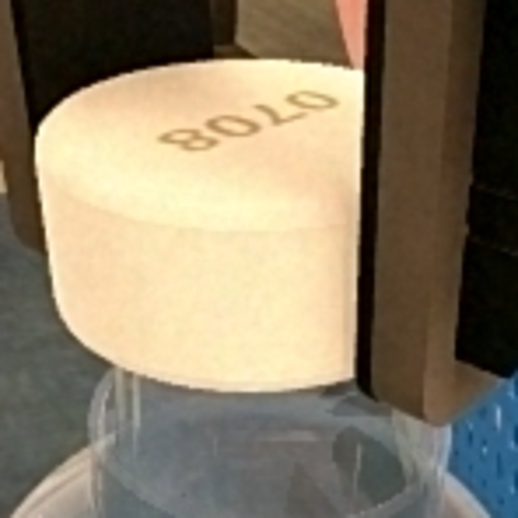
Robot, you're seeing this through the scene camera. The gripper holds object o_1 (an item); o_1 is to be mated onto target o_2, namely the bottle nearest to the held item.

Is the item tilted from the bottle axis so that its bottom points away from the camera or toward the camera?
toward
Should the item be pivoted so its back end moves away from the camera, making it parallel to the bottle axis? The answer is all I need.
no
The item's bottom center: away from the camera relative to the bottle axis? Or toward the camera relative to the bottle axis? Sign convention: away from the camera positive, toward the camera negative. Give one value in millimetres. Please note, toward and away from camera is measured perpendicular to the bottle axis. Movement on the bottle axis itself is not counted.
4.5
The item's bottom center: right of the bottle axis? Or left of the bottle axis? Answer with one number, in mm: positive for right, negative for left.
-2.2
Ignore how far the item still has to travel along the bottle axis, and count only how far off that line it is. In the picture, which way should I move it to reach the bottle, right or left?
right
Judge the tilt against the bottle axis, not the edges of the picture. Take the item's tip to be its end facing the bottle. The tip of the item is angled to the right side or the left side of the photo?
It is angled to the right side.
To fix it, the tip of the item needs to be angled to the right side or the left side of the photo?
It needs to be angled to the left side.
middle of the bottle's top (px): [279, 345]
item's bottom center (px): [259, 292]
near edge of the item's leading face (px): [249, 400]
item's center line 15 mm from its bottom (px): [254, 136]
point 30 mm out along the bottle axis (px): [303, 12]
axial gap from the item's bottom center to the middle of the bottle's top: 2.7 mm
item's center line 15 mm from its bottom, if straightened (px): [268, 140]
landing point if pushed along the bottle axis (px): [257, 317]
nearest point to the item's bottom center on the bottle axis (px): [281, 320]
